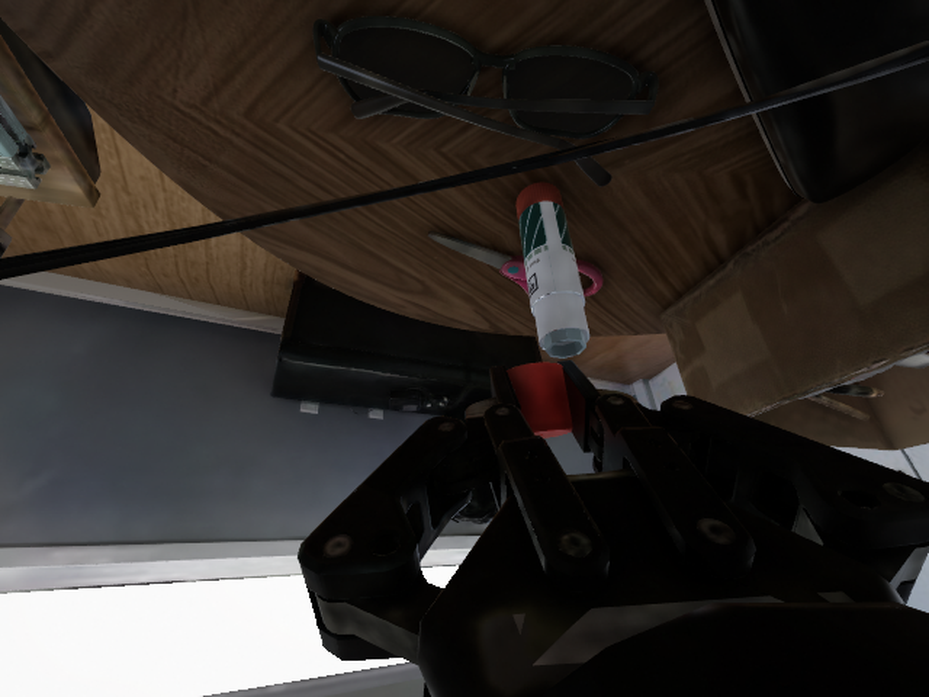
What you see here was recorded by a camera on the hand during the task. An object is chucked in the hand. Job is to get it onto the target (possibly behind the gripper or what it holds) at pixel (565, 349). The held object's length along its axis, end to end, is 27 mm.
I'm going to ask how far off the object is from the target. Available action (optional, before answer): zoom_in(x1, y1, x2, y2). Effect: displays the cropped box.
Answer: zoom_in(380, 260, 610, 490)
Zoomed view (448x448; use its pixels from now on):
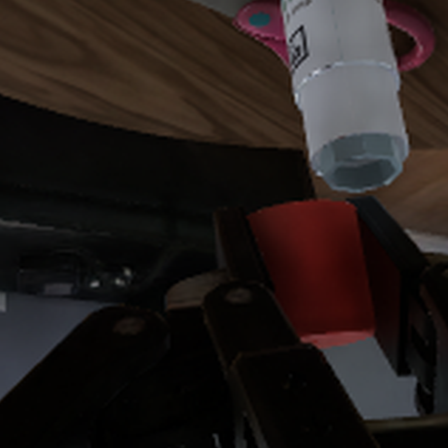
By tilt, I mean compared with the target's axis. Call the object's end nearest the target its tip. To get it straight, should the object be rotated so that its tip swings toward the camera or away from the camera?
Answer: Away from the camera
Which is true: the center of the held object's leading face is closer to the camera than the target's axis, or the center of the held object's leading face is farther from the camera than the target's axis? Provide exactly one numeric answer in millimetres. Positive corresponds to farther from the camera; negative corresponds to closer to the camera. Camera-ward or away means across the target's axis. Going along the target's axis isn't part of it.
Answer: -13.6
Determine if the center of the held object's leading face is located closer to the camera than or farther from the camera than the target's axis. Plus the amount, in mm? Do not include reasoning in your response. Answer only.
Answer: 13.6 mm closer
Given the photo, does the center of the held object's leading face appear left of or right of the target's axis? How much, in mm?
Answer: 16.2 mm left
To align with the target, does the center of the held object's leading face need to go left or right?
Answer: Right
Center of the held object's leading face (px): (296, 219)
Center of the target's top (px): (362, 174)
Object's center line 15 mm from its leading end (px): (307, 287)
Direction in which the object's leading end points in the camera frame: [-0.09, -0.93, 0.35]
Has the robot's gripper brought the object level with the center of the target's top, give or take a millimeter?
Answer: No
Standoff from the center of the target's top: 15.8 mm
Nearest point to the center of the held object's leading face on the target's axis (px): (373, 234)
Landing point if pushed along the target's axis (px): (288, 157)
